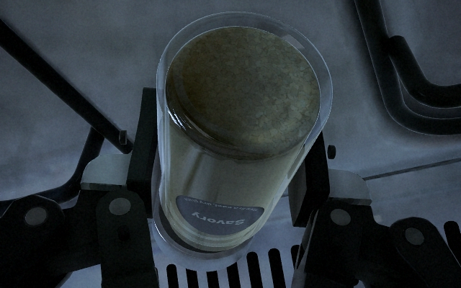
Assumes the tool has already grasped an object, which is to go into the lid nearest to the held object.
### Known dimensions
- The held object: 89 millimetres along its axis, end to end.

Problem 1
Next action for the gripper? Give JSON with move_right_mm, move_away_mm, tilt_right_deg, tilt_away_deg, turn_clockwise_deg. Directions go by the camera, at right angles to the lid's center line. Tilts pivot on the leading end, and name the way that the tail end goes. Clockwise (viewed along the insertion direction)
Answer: {"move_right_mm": -2.3, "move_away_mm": -0.2, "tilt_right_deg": -1, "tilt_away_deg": 9, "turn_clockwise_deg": 0}

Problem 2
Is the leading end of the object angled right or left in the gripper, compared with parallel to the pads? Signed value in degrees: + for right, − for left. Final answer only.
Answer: -1.4

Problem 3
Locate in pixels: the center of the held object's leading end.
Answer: (213, 204)

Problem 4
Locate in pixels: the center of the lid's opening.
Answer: (207, 207)

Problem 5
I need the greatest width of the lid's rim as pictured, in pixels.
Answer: 96

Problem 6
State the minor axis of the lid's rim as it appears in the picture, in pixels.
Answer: 84

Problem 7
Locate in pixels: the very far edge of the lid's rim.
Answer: (215, 168)

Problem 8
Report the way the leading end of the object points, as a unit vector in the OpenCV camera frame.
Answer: [-0.12, 0.46, 0.88]

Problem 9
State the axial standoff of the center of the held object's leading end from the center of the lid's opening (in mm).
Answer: 3.4

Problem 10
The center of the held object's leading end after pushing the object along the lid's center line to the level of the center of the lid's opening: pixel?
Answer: (212, 208)
